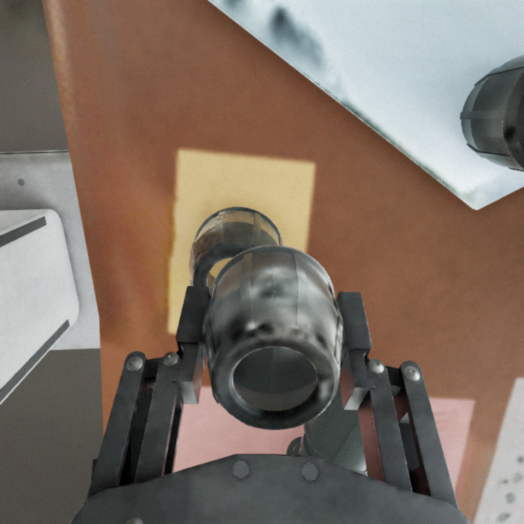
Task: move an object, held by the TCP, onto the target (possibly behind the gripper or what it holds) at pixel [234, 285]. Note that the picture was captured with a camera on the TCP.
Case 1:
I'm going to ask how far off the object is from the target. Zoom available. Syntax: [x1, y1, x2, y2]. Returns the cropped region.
[110, 190, 400, 480]
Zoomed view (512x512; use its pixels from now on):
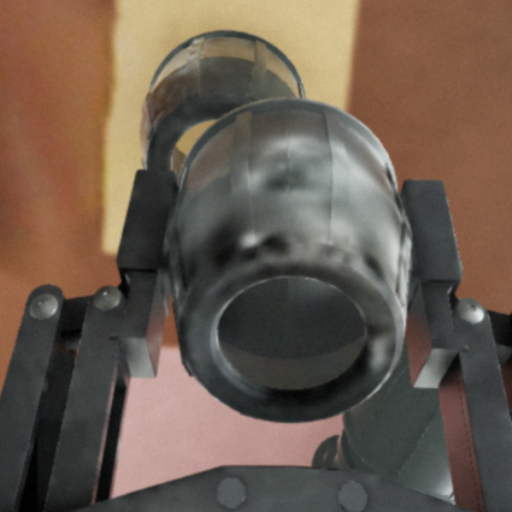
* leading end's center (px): (286, 198)
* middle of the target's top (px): (220, 168)
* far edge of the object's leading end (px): (284, 288)
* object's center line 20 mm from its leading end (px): (288, 249)
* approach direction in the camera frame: [-0.02, -0.34, 0.94]
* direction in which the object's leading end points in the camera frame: [0.01, -0.38, 0.92]
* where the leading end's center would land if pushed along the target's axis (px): (284, 173)
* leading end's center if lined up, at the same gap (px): (217, 192)

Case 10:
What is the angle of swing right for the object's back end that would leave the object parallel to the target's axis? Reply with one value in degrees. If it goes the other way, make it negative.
2

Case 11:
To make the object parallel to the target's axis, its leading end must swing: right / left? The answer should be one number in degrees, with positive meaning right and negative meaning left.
-2

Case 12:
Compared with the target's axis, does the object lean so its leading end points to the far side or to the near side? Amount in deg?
near side, 3 degrees

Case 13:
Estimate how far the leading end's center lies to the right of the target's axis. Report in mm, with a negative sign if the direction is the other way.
14.9

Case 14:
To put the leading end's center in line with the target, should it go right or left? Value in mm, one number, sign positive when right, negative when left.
-14.9

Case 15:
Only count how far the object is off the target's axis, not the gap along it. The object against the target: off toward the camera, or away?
away

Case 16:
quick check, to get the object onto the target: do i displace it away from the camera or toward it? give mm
toward the camera, 1.3 mm
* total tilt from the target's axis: 3 degrees
